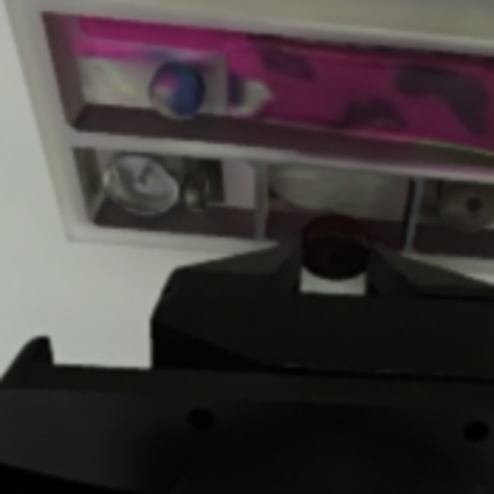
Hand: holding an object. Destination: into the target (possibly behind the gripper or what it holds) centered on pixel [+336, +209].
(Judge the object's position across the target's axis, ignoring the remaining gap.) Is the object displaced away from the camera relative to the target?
Yes
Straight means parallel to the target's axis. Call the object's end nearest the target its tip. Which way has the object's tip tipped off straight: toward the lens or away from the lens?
Toward the lens, by 6°.
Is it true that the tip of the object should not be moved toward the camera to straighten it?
Yes
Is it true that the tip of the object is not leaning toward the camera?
No
